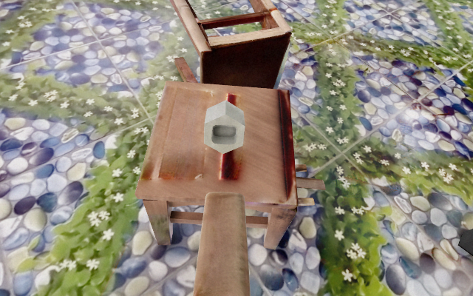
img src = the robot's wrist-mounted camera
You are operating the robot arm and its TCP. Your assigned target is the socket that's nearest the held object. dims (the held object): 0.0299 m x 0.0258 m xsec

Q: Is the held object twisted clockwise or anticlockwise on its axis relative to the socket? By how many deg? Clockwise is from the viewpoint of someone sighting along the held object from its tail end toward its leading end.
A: 0°
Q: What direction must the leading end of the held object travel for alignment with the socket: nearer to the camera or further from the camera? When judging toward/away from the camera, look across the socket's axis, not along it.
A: further
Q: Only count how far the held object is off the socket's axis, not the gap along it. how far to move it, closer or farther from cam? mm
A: farther, 10 mm
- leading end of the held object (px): [224, 202]
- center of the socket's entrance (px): [224, 135]
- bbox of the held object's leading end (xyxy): [207, 190, 243, 213]
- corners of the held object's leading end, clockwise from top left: [207, 190], [243, 191], [240, 213], [207, 212]
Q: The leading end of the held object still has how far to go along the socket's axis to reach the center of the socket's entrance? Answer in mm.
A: Hard to tell from this far: about 102 to 134 mm. A closer look would help.
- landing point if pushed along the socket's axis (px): [225, 128]
